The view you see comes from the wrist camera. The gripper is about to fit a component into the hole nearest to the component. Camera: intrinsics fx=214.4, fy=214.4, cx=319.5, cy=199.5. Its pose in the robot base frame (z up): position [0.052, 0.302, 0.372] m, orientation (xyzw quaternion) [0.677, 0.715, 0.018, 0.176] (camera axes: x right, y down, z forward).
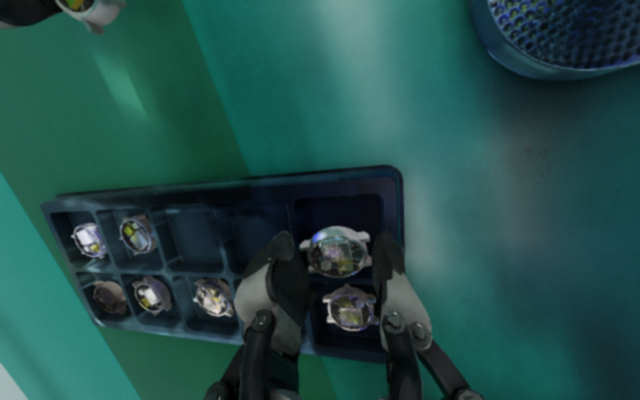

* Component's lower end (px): [336, 247]
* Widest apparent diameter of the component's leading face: 56 px
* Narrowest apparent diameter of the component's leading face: 41 px
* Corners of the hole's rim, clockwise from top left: [292, 198], [382, 193], [386, 279], [304, 276]
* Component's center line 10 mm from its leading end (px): [337, 258]
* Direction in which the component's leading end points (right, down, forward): [0.05, -0.52, 0.86]
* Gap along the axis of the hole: 14.7 mm
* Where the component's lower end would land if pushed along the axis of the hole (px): [340, 237]
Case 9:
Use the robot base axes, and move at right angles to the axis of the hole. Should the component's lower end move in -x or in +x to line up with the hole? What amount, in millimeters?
1.4 mm +x
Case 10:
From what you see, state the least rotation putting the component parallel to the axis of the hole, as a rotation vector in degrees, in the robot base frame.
[10, -15, 0]
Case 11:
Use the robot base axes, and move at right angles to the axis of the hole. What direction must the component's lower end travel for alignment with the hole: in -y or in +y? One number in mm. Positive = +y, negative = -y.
-0.4
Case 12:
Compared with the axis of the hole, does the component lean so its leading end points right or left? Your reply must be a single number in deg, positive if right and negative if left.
-14
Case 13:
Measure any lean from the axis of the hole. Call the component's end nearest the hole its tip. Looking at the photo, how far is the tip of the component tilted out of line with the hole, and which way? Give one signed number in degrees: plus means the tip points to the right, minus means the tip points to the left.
-14°
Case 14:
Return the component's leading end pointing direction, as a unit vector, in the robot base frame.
[-0.26, -0.18, -0.95]
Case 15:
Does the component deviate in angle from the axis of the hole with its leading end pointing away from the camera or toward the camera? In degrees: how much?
13° toward
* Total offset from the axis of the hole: 1.4 mm
